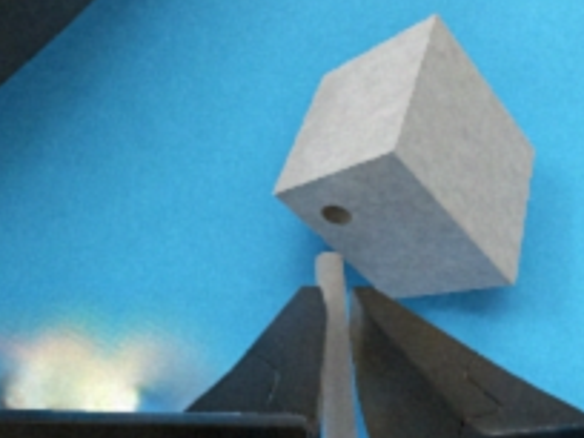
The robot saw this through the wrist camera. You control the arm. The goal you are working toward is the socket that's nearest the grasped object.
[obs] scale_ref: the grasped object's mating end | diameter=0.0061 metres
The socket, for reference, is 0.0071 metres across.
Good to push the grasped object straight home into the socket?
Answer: Not yet. Tilt the grasped object's back end 18.9° left and 5.3° farther from the camera, pivoting on its leading end. Move the grasped object 0.2 cm left and 0.4 cm closer to the camera. Then guide it straight in.
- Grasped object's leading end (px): [328, 258]
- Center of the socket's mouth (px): [336, 215]
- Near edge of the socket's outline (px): [339, 206]
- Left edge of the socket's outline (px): [321, 210]
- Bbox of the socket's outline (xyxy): [321, 205, 351, 224]
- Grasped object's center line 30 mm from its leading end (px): [338, 388]
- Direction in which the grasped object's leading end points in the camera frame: [0.03, -0.82, 0.57]
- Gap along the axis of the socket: 0.9 cm
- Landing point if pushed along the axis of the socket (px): [339, 226]
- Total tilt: 19.6°
